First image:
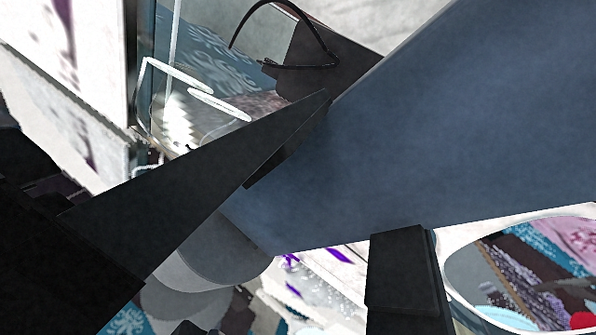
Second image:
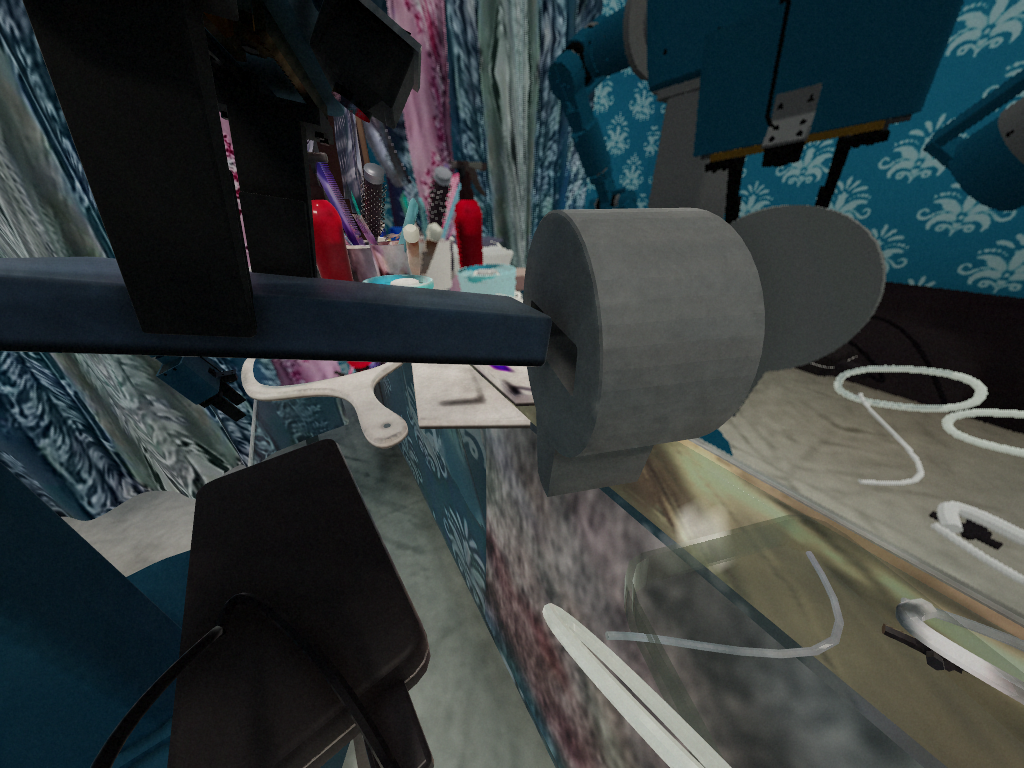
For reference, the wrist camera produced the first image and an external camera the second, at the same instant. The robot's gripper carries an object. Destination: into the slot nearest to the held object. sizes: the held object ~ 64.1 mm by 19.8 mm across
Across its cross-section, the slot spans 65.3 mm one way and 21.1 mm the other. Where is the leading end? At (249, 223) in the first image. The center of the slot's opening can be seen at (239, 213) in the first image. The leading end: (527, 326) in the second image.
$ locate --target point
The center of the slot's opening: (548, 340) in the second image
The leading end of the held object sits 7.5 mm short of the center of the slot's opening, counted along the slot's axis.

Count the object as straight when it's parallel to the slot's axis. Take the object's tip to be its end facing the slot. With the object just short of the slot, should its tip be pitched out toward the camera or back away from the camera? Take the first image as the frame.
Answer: Out toward the camera
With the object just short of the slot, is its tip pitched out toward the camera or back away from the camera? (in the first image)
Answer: Back away from the camera
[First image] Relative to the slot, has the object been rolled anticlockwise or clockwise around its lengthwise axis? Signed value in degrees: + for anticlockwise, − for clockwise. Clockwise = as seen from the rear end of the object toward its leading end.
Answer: 7
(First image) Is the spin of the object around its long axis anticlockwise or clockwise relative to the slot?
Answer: anticlockwise
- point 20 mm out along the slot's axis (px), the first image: (253, 206)
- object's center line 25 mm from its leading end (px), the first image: (265, 216)
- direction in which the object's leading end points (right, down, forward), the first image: [-0.65, 0.42, 0.64]
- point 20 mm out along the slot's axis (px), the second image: (505, 344)
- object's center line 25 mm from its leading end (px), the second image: (474, 322)
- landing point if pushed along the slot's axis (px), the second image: (542, 325)
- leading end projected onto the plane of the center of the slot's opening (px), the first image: (244, 226)
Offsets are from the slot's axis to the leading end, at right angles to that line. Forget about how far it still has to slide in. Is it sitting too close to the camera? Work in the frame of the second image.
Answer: No
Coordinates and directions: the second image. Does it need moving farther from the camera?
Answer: No.
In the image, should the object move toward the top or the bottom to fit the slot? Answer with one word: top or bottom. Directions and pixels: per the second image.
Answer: bottom
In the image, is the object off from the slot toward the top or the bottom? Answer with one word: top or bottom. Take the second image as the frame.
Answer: top
